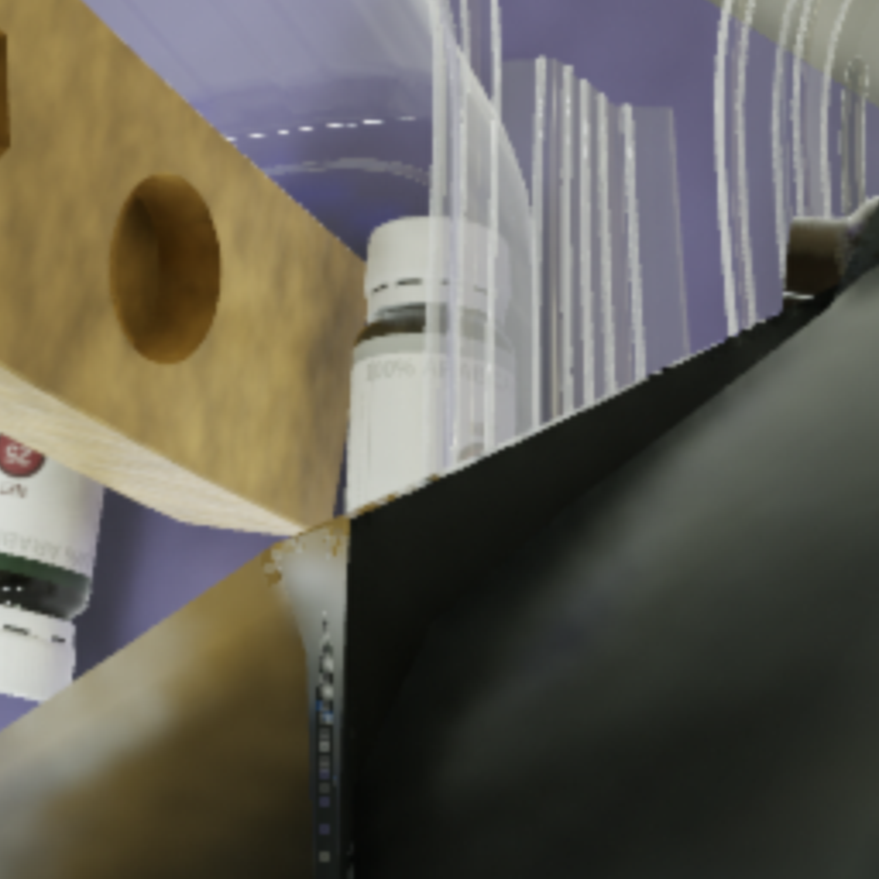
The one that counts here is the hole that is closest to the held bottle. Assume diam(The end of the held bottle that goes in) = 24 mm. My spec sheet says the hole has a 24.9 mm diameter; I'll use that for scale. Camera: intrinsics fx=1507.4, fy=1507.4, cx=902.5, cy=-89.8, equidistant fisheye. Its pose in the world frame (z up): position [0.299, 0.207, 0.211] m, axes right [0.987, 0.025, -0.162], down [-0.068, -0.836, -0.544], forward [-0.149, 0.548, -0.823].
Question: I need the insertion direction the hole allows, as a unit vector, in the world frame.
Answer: [-1.00, 0.00, 0.00]
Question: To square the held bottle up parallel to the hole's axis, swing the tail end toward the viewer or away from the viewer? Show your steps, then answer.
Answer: If it were straight, the held bottle would be seen about 77° from end-on
It's seen about 85° from end-on
Its tail end leans 85 - 77 = 8° away from the viewer, so its leading end points toward the viewer
Final answer: toward
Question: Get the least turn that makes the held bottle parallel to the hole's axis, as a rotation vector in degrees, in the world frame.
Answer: [0, -9, 1]
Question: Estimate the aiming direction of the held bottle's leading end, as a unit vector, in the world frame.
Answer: [-0.99, 0.03, 0.16]
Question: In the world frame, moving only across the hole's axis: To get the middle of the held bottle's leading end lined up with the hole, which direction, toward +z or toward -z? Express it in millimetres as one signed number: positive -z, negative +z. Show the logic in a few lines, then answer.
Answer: Move toward the bottom of the picture ≈ -2.1 mm, along [0.00, -0.94, -0.33]
Move away from the viewer ≈ -4.5 mm, along [0.00, 0.33, -0.94]
z: -2.1 × -0.33 + -4.5 × -0.94 = 4.9 mm
Final answer: -4.9
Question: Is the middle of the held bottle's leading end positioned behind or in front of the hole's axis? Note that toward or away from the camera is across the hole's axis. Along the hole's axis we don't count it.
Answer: behind
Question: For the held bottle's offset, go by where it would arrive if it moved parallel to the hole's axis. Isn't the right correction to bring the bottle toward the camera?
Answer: Yes
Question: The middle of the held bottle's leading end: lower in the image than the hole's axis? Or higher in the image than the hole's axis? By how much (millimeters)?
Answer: lower, 2.1 mm
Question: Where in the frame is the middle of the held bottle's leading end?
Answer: [790, 296]
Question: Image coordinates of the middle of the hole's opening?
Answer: [167, 268]
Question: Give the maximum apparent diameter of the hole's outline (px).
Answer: 191 px
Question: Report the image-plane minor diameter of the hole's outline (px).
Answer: 112 px
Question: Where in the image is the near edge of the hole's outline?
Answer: [108, 264]
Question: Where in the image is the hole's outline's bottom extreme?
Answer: [167, 364]
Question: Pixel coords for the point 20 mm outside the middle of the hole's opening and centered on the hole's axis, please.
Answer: [294, 273]
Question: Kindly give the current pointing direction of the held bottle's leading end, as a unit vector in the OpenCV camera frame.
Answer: [-1.00, -0.04, 0.03]
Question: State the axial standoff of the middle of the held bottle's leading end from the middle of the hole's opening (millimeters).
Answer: 82.3 mm
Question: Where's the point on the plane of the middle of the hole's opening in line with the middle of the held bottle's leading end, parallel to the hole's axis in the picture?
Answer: [187, 285]
